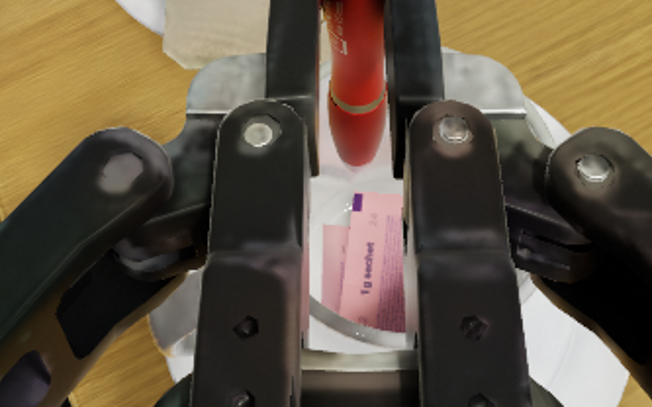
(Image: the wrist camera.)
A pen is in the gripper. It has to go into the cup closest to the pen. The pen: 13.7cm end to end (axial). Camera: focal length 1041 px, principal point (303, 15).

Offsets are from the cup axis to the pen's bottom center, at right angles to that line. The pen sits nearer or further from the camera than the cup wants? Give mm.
Nearer, 5.3 mm.
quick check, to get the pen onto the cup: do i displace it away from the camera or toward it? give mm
away from the camera, 5.3 mm
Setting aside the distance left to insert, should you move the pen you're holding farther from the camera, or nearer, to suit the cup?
Farther
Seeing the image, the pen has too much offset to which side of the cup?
The left
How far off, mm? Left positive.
13.9 mm
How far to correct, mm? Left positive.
-13.9 mm
